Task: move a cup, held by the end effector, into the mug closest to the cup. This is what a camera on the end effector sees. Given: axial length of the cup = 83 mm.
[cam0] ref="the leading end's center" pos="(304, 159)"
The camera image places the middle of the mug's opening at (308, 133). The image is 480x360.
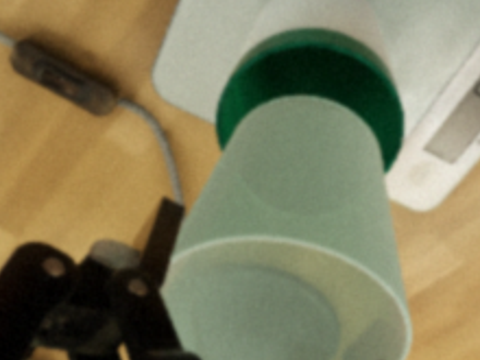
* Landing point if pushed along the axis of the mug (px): (306, 147)
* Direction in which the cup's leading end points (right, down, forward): [0.14, -0.66, 0.74]
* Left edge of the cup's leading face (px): (231, 150)

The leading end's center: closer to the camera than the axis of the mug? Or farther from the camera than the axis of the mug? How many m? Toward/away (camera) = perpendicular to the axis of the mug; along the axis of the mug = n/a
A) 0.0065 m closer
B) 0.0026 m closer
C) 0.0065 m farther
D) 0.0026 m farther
C

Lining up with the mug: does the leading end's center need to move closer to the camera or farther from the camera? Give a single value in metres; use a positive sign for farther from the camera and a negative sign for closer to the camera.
-0.0065
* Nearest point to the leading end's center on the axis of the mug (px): (307, 145)
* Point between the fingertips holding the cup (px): (272, 268)

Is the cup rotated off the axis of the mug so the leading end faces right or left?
Right

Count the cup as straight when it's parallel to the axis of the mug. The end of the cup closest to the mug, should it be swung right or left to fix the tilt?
It should be swung left.

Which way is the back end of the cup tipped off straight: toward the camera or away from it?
The back end is tipped away from the camera.

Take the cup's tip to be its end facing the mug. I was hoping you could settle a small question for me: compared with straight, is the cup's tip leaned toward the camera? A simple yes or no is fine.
Yes
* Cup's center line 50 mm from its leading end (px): (288, 251)
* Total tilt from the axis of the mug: 5 degrees
